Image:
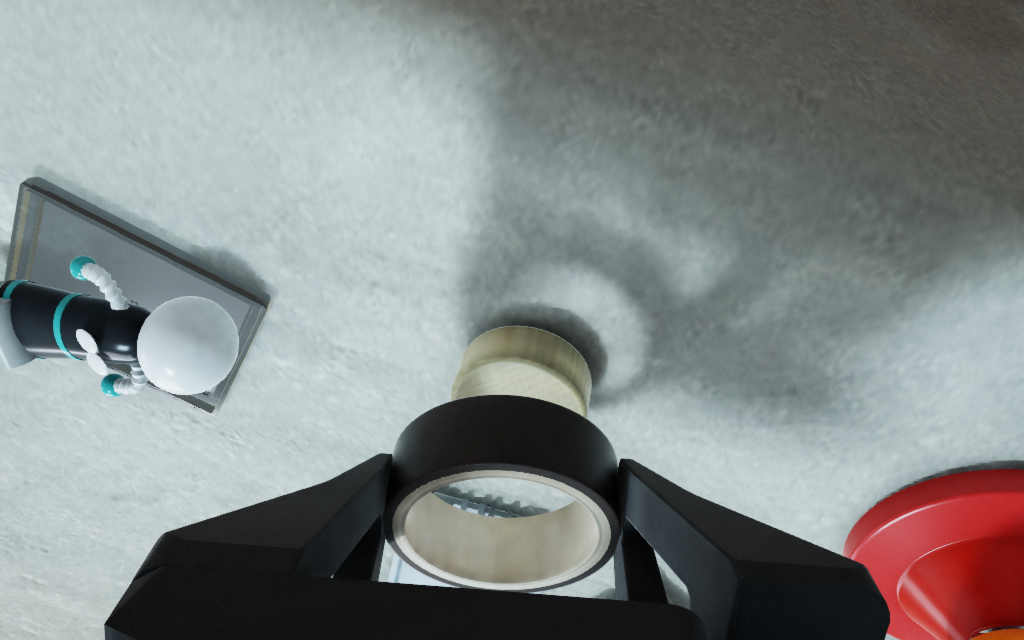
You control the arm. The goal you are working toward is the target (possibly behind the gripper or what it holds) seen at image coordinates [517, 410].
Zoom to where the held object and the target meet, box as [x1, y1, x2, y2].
[280, 280, 640, 640]
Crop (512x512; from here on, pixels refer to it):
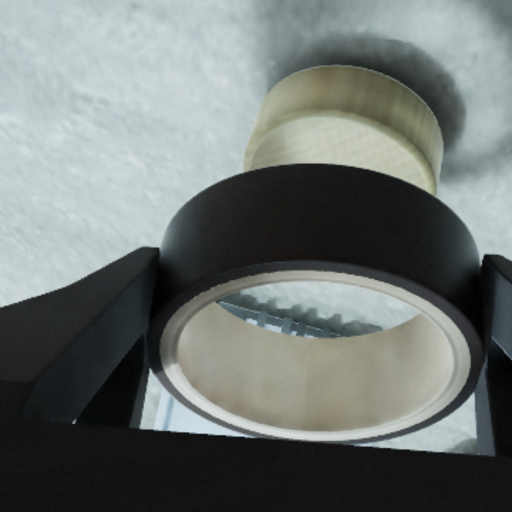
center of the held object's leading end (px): (319, 266)
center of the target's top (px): (337, 185)
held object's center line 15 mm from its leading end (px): (315, 351)
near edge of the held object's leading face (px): (345, 163)
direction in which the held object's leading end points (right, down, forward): [0.04, -0.70, 0.72]
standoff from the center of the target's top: 17.0 mm
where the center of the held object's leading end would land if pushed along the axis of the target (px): (338, 186)
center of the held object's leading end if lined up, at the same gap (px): (318, 264)
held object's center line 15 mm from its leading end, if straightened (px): (301, 345)
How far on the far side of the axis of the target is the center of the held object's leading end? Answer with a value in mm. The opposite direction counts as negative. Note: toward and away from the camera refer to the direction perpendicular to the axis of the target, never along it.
0.2
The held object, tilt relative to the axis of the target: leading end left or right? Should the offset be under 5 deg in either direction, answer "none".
left
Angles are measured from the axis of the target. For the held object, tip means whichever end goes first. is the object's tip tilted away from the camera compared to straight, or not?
no
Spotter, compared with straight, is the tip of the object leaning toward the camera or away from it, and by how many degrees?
Toward the camera, 3°
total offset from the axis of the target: 0.3 mm
